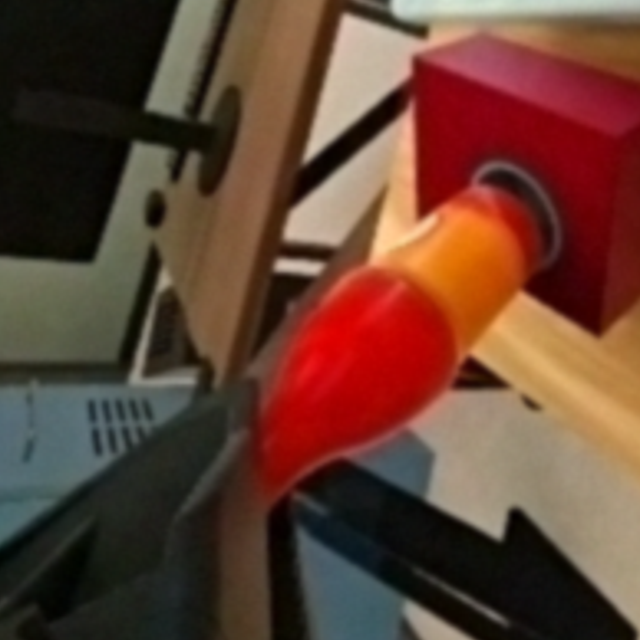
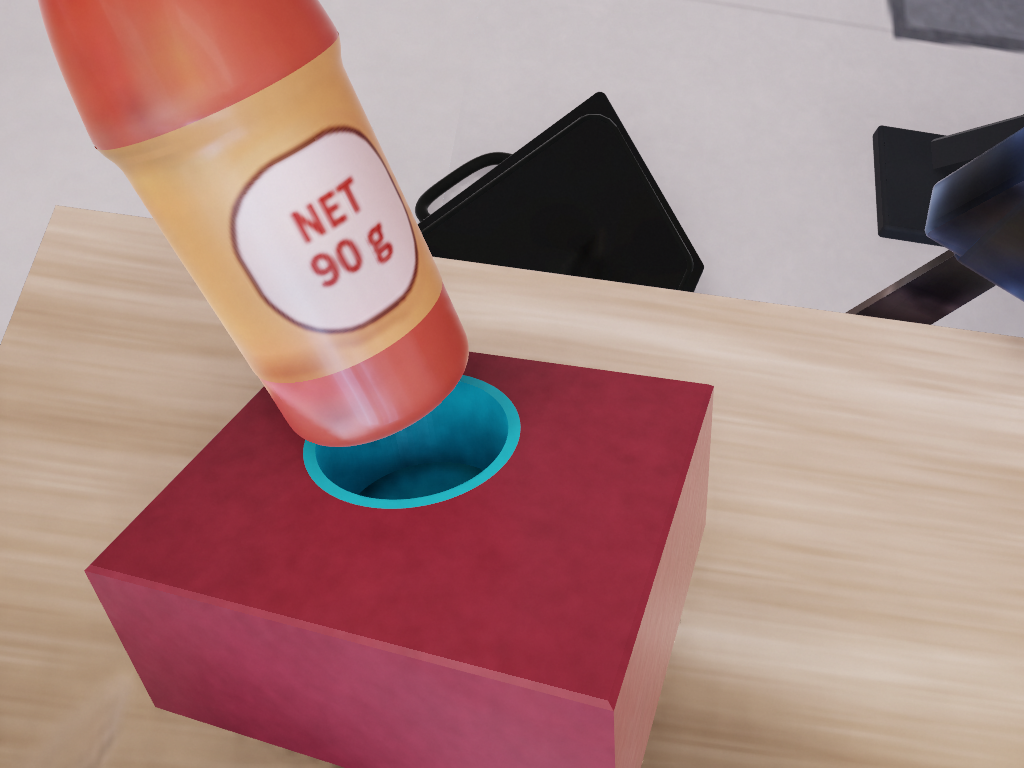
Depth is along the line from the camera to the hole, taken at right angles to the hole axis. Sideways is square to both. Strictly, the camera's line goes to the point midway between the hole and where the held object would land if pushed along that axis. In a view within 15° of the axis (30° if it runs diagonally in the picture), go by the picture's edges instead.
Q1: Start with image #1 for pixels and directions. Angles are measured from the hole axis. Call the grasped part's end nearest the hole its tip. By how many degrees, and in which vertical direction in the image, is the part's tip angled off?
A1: 8° up
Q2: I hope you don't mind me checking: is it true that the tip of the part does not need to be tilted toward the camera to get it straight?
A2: No
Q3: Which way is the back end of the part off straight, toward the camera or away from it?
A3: Toward the camera, by 14°.
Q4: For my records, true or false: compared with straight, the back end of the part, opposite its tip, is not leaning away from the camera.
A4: True
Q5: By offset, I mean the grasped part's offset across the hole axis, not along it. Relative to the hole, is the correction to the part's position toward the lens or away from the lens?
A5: Away from the lens
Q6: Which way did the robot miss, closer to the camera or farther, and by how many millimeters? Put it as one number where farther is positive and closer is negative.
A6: -3 mm
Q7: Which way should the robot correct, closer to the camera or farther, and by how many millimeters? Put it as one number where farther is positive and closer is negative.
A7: +3 mm
